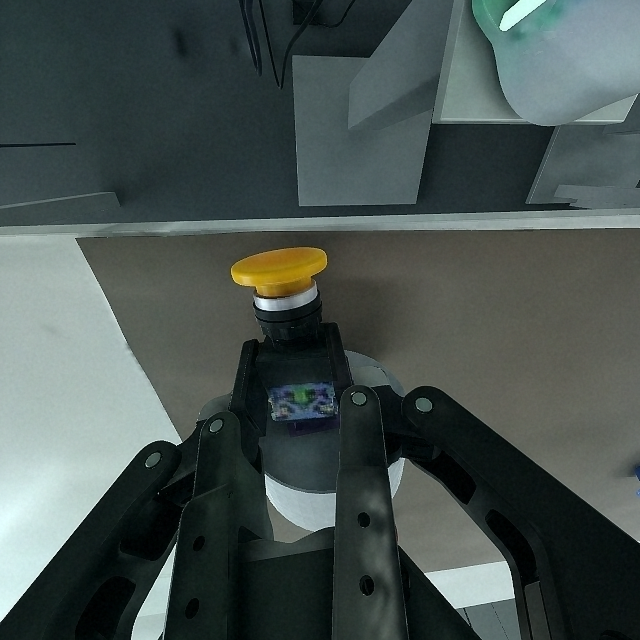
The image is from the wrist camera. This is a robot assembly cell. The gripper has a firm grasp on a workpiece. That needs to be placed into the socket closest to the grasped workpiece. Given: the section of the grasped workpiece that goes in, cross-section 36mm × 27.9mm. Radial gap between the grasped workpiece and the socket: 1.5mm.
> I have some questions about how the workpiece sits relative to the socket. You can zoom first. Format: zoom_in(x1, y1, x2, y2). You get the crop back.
zoom_in(140, 200, 430, 490)
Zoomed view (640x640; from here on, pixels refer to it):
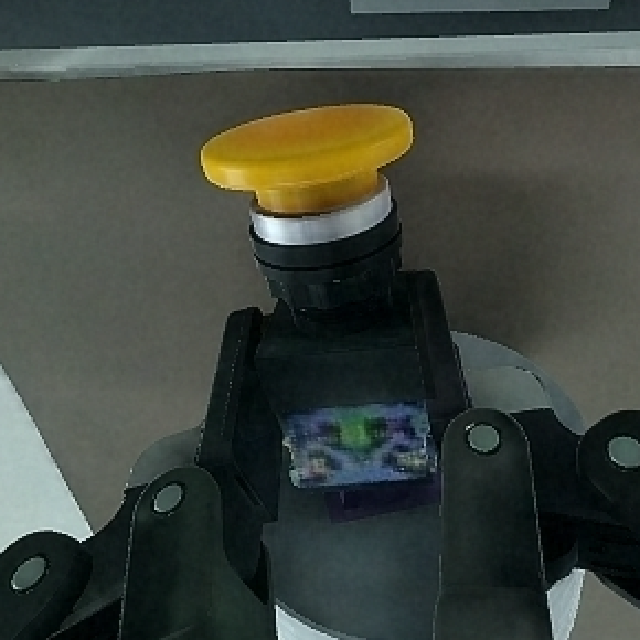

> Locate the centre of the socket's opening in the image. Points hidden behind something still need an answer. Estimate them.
(406, 442)

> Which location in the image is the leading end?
(370, 442)

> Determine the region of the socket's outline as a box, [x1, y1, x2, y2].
[328, 386, 499, 512]

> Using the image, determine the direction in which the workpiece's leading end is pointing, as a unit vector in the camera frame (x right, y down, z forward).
[0.13, 0.88, 0.46]

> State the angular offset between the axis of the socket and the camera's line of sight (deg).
39 deg

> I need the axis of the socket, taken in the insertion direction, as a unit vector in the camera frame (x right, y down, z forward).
[0.09, 0.84, 0.54]

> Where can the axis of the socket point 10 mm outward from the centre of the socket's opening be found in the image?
(403, 415)

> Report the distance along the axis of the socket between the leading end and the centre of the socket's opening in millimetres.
7 mm

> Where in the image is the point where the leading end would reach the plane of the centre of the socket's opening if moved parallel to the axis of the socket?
(373, 460)

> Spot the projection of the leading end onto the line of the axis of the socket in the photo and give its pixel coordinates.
(404, 424)

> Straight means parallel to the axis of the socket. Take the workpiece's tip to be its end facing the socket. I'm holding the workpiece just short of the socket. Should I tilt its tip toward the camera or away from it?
Away from the camera.

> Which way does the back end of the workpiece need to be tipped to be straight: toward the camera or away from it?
The back end needs to be tipped toward the camera.

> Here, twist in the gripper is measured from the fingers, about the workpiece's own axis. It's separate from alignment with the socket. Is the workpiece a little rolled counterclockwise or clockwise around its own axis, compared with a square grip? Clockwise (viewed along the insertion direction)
Clockwise

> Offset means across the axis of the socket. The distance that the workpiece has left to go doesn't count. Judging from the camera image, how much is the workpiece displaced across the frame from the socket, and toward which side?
9 mm toward the left

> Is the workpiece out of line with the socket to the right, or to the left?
left

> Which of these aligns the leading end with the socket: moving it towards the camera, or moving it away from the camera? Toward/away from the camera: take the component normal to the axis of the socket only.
Away

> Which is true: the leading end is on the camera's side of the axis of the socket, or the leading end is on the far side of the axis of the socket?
Camera's side

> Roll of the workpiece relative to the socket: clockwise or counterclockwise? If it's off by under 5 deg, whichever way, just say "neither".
Clockwise

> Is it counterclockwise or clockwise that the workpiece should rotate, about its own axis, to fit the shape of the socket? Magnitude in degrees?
Counterclockwise, 10 deg

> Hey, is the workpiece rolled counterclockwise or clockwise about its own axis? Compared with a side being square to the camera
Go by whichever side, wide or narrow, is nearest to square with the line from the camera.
Clockwise

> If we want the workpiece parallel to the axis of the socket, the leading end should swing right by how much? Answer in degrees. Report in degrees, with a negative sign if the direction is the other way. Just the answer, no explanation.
-2

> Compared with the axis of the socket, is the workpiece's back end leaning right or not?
No

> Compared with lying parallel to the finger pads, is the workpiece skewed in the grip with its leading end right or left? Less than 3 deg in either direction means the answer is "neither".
Left
